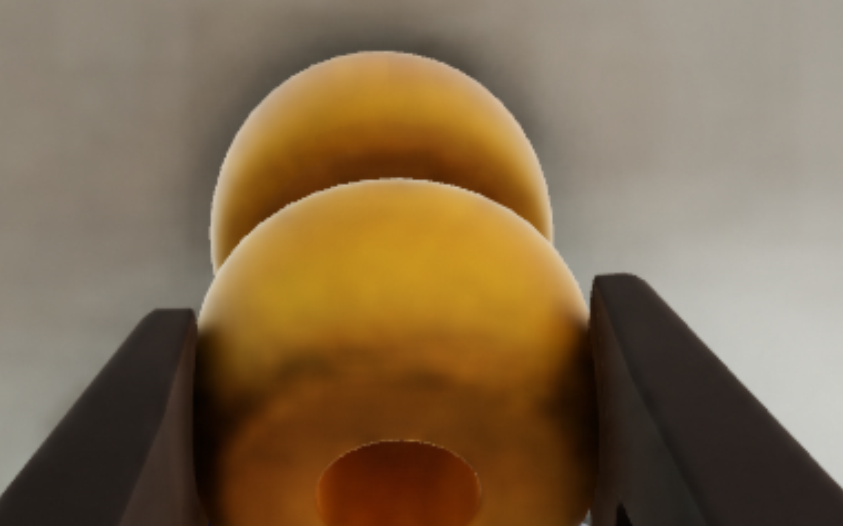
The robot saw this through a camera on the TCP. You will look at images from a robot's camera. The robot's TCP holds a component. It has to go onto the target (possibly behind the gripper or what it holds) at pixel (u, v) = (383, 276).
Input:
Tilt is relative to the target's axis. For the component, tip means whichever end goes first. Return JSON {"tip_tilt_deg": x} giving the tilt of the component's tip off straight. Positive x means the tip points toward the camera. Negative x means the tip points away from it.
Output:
{"tip_tilt_deg": 14}

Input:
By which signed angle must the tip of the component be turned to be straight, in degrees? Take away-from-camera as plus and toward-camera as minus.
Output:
+14°

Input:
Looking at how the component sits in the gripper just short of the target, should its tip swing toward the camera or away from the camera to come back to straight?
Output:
Its tip should swing 14° away from the camera.

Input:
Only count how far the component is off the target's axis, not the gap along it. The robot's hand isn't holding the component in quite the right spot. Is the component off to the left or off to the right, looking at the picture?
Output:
It's off to the right.

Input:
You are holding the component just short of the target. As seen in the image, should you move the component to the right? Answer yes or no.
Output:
No

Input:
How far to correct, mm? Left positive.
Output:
1 mm

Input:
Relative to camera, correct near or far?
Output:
Far
